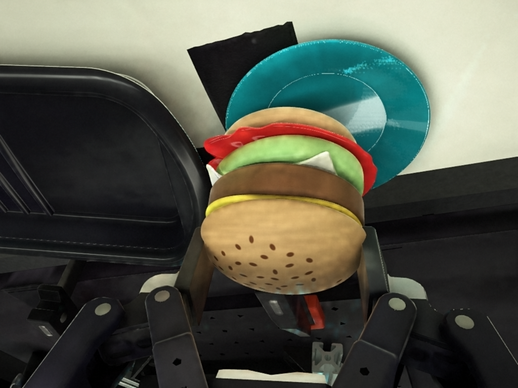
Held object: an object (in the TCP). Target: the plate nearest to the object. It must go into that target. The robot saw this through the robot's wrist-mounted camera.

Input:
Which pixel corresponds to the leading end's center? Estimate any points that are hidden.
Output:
(289, 145)
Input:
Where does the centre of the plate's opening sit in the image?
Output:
(324, 133)
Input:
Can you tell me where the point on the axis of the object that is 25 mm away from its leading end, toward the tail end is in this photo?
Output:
(286, 191)
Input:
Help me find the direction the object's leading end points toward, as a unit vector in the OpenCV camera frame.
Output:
[0.09, -0.88, 0.47]
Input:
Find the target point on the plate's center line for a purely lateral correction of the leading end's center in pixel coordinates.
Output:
(324, 149)
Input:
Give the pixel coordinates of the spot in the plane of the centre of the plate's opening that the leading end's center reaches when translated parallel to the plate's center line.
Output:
(290, 129)
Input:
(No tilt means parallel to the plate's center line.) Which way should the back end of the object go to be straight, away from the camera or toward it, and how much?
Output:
Toward the camera, 12 degrees.
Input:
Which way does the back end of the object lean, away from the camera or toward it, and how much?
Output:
Away from the camera, 12 degrees.
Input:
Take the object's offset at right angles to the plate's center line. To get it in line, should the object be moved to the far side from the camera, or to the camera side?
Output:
To the far side from the camera, 2.3 mm.
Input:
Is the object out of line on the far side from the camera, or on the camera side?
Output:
On the camera side, 2.3 mm.
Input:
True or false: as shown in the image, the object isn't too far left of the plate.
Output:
False
